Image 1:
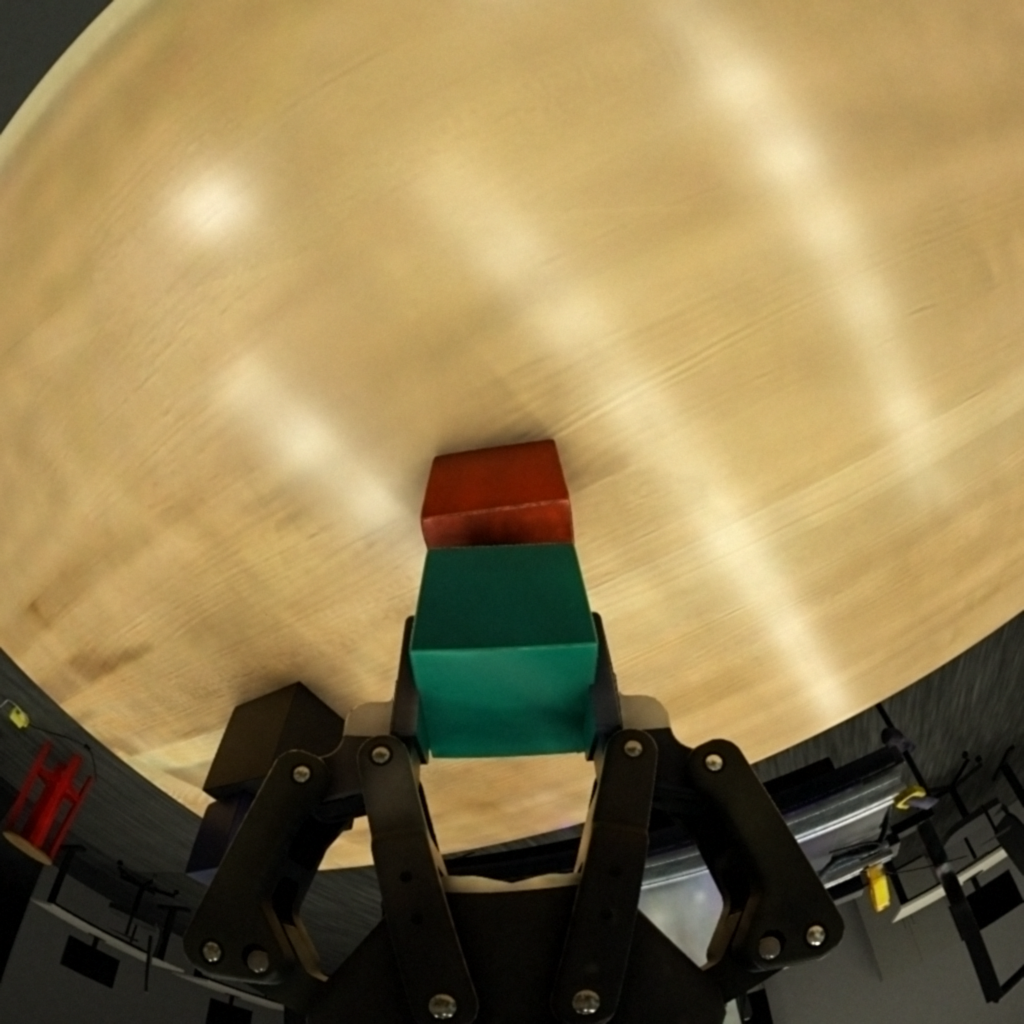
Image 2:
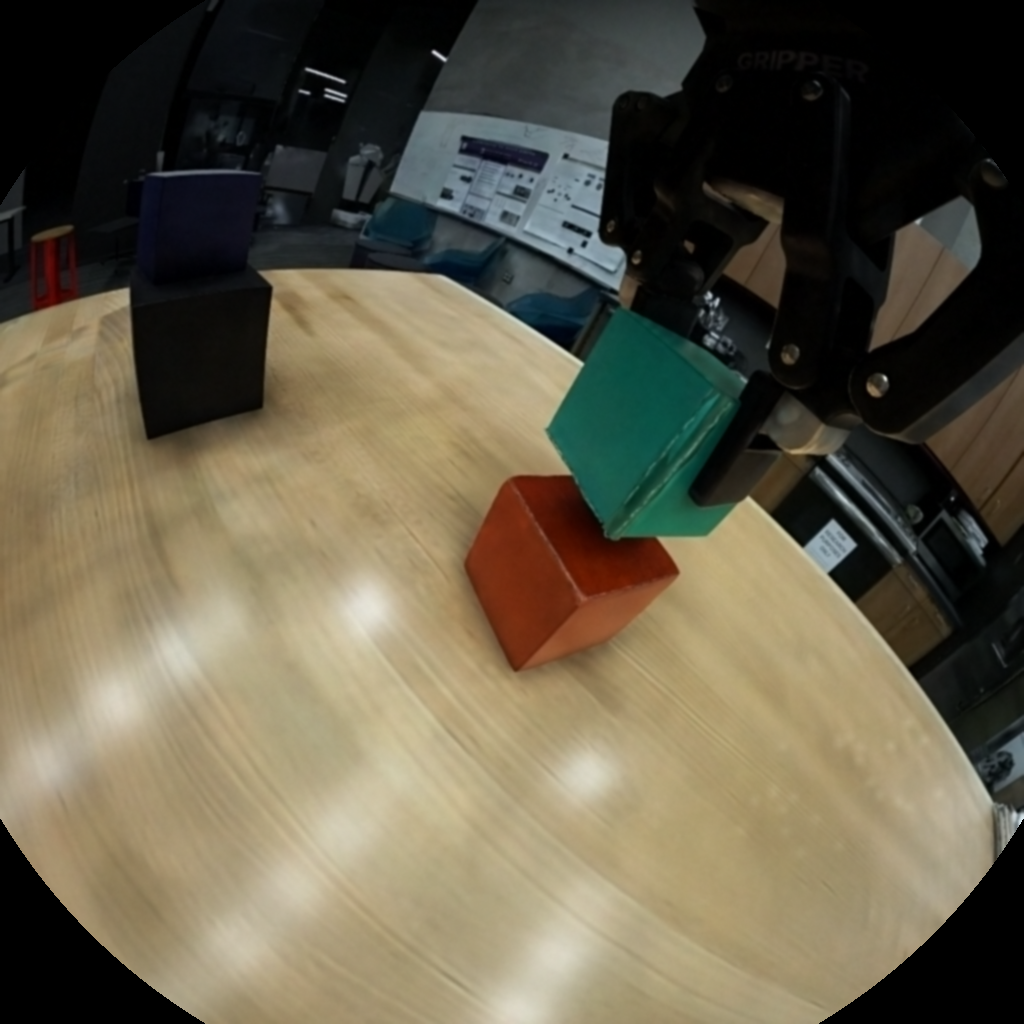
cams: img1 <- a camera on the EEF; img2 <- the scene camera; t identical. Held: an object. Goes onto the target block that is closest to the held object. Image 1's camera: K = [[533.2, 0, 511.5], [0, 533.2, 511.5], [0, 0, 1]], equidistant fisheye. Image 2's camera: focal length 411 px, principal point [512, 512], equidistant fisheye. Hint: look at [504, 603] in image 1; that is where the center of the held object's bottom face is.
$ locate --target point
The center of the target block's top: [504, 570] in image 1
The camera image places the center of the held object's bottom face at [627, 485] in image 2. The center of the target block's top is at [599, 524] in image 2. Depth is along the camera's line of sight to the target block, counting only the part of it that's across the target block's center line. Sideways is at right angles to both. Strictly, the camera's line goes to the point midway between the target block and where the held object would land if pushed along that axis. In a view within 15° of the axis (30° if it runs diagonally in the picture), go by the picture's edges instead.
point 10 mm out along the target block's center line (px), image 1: [505, 588]
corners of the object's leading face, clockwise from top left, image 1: [425, 546], [576, 540], [571, 650], [442, 656]
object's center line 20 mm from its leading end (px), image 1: [505, 646]
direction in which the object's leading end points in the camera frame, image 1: [-0.03, -0.49, 0.87]
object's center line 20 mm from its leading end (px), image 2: [663, 435]
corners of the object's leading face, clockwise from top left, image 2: [540, 429], [639, 448], [707, 539], [607, 541]
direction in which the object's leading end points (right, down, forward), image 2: [-0.39, 0.68, 0.62]
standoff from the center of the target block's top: 18.0 mm
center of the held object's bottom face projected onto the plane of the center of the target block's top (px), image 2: [599, 523]
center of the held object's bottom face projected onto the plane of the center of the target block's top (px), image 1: [503, 570]

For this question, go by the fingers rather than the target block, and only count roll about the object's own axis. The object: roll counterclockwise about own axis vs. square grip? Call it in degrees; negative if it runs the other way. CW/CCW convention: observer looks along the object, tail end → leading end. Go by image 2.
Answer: 1.6

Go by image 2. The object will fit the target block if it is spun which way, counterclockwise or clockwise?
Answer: counterclockwise

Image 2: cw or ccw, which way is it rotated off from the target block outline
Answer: cw

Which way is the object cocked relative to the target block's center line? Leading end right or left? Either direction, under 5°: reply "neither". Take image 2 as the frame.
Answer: neither

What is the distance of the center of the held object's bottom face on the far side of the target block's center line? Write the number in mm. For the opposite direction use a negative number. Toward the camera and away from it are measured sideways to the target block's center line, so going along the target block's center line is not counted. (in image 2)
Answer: 0.5

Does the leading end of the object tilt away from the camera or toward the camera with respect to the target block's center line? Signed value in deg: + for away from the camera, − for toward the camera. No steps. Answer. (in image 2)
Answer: -1.0
